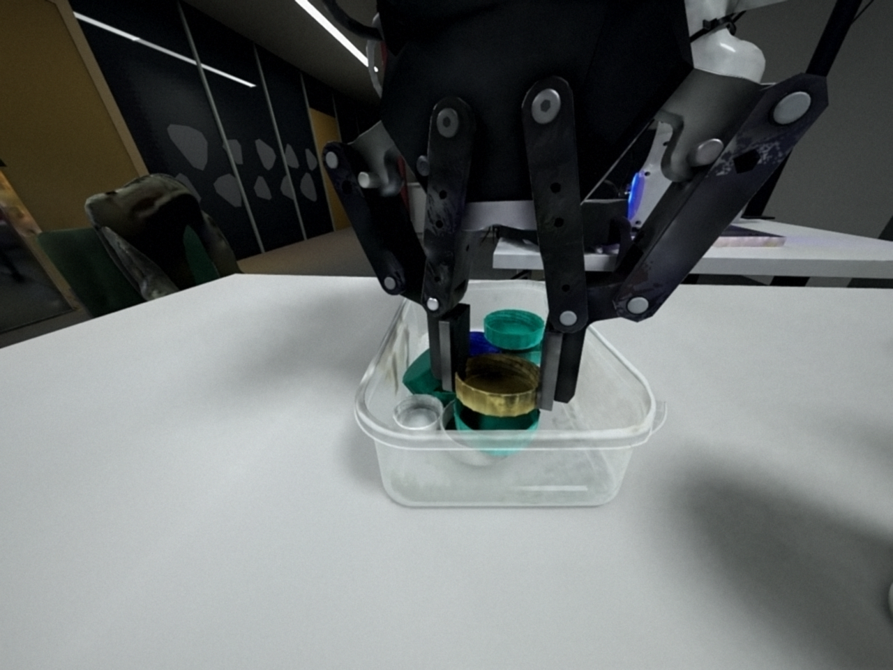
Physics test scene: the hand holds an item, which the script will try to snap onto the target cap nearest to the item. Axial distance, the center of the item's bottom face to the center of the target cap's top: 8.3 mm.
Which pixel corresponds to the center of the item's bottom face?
(497, 392)
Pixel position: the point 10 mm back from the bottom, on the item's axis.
(498, 373)
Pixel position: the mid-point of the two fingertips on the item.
(497, 389)
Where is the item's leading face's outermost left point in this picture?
(455, 388)
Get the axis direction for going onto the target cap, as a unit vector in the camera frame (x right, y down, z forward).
[0.05, 0.88, 0.46]
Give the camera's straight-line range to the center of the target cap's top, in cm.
14.3 cm
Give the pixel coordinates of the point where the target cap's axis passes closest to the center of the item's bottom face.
(497, 391)
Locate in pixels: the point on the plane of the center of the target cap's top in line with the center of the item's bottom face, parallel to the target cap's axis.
(496, 405)
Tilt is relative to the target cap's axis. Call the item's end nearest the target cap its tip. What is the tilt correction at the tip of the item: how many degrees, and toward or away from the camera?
7° away from the camera
